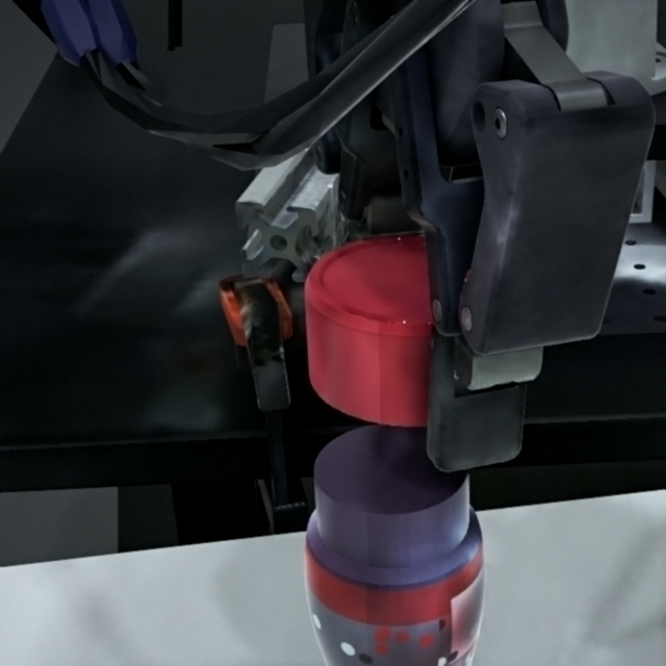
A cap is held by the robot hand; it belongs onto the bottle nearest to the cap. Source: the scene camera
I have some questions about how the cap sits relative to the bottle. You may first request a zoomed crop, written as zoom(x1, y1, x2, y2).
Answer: zoom(250, 180, 650, 580)
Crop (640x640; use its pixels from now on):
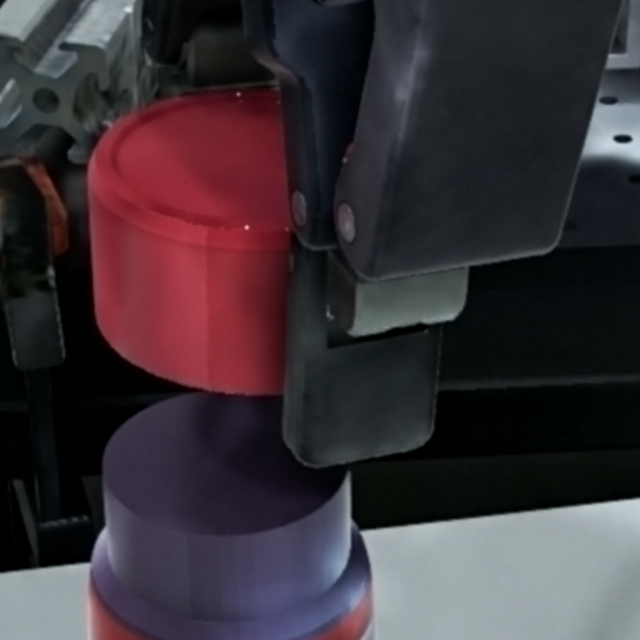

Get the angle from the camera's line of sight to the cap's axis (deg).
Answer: 60.2°

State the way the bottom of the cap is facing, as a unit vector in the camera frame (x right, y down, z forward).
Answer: [0.03, 0.88, 0.47]

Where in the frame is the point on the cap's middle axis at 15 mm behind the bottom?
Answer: (259, 225)

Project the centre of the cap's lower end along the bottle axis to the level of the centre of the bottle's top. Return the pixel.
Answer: (263, 493)

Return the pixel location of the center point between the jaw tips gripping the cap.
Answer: (293, 367)

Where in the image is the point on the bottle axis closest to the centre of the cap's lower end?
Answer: (219, 277)

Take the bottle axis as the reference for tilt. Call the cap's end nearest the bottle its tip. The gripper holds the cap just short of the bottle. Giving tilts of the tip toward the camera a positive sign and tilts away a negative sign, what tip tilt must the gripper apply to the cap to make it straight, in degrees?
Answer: -3.0°

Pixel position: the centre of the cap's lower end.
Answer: (259, 310)

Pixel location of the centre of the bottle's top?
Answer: (225, 458)

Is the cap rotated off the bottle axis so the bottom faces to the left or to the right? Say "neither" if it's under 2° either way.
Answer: neither

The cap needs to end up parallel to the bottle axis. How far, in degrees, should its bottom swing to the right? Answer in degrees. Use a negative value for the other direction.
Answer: 1.0

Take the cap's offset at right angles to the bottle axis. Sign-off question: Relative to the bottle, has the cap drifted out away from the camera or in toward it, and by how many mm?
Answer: In toward the camera, 9.8 mm
